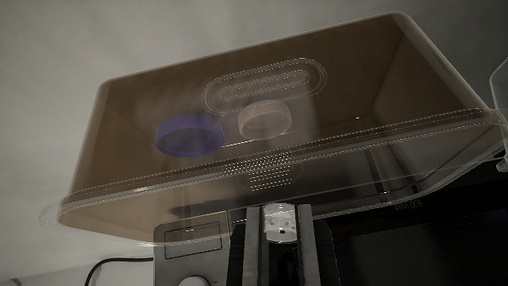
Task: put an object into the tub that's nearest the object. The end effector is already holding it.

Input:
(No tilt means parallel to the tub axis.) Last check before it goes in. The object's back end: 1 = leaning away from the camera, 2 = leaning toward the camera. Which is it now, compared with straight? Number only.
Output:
2
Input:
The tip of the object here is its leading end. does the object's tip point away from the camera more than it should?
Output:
yes
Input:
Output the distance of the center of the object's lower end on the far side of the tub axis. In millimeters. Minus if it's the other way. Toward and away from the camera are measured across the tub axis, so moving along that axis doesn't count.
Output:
-5
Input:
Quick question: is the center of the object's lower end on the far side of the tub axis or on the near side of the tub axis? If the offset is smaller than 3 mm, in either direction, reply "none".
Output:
Near side
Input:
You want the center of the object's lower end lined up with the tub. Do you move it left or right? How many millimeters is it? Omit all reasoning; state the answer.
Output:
0 mm
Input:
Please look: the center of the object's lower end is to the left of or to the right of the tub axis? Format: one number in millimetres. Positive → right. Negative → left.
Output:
0
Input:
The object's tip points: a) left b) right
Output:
b
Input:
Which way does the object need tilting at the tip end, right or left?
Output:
Left
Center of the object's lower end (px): (281, 210)
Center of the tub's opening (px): (279, 206)
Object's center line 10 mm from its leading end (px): (280, 232)
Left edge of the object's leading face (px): (259, 210)
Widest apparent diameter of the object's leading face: 44 px
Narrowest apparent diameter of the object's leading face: 18 px
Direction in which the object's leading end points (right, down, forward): [0.08, -0.80, 0.60]
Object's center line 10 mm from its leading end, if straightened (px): (285, 233)
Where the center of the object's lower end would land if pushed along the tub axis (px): (279, 203)
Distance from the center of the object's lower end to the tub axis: 5 mm
